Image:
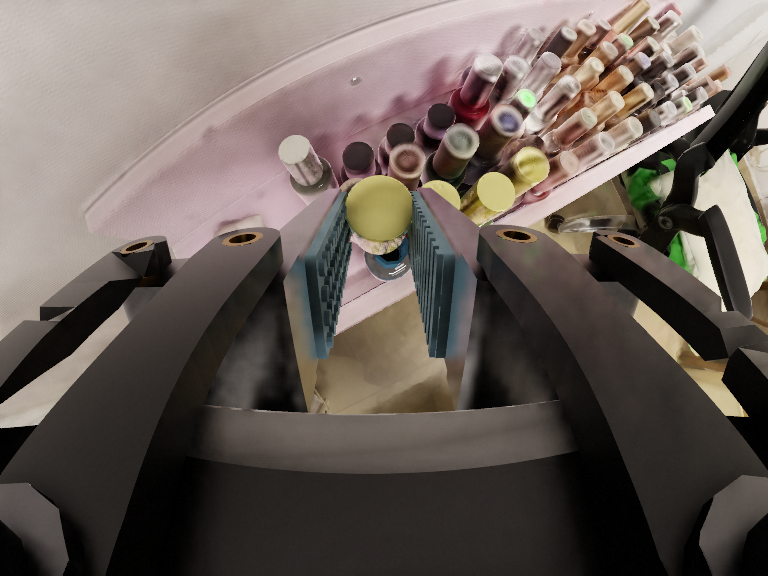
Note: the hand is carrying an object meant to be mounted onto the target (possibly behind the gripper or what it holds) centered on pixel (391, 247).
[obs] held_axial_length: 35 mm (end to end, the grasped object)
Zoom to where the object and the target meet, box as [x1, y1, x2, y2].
[320, 200, 420, 300]
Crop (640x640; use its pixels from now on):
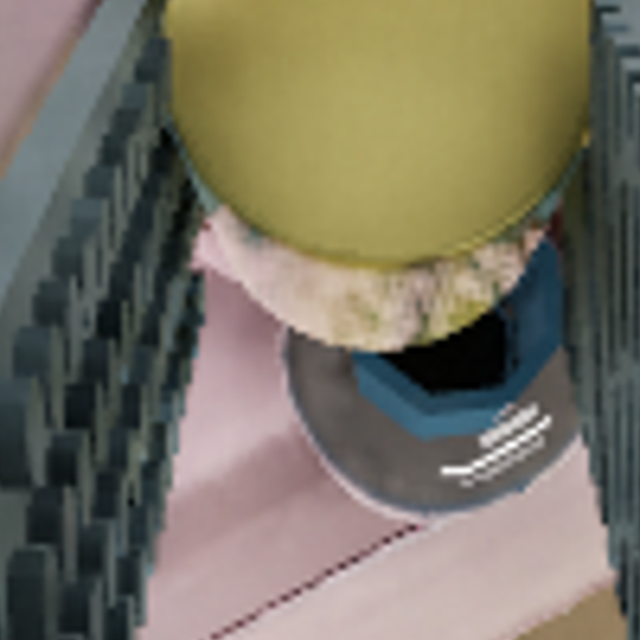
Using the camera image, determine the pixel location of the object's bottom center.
(377, 182)
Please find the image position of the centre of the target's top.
(455, 304)
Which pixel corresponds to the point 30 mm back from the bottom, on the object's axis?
(381, 71)
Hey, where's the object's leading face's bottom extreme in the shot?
(377, 350)
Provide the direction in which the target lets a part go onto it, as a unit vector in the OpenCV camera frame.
[-0.01, -0.01, 1.00]
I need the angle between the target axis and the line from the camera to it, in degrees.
7°
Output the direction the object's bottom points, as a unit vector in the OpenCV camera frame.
[-0.02, 0.00, 1.00]
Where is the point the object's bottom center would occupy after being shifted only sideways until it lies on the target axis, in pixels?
(465, 268)
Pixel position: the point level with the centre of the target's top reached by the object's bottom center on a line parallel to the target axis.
(379, 229)
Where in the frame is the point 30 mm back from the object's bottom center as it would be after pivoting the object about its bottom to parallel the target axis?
(374, 76)
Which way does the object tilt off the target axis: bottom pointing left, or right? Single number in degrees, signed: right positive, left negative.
-1
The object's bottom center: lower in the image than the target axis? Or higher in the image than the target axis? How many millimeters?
higher, 5.4 mm
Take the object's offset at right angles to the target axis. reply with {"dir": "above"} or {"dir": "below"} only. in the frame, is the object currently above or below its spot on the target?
{"dir": "above"}
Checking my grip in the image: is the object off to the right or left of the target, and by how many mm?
Left, 5.4 mm
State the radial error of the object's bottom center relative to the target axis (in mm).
7.6 mm
